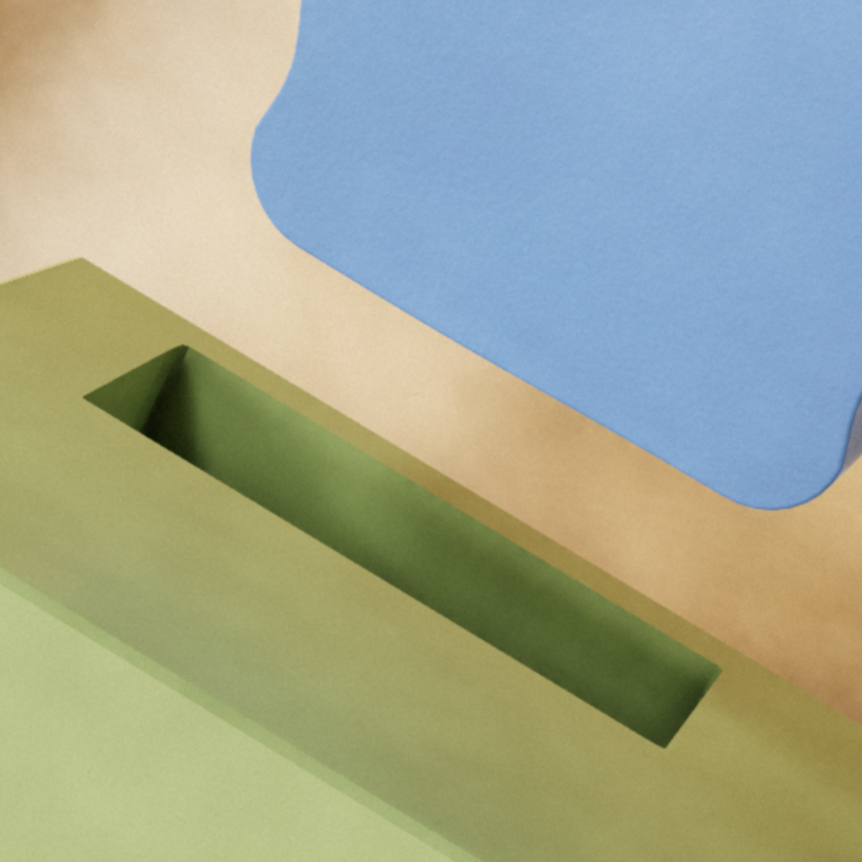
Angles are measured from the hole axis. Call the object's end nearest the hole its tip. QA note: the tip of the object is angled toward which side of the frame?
Right
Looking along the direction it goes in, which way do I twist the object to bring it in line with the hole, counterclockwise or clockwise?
Twist it 6° counterclockwise.
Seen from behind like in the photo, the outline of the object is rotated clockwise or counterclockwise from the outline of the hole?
clockwise
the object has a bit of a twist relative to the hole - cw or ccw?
cw
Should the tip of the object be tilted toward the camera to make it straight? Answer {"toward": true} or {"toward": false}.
{"toward": true}
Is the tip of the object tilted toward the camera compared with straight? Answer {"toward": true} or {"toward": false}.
{"toward": false}
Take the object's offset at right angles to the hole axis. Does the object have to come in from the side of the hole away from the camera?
No
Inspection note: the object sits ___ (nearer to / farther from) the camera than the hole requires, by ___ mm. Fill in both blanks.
Nearer to, 2 mm
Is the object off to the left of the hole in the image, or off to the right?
It's off to the right.
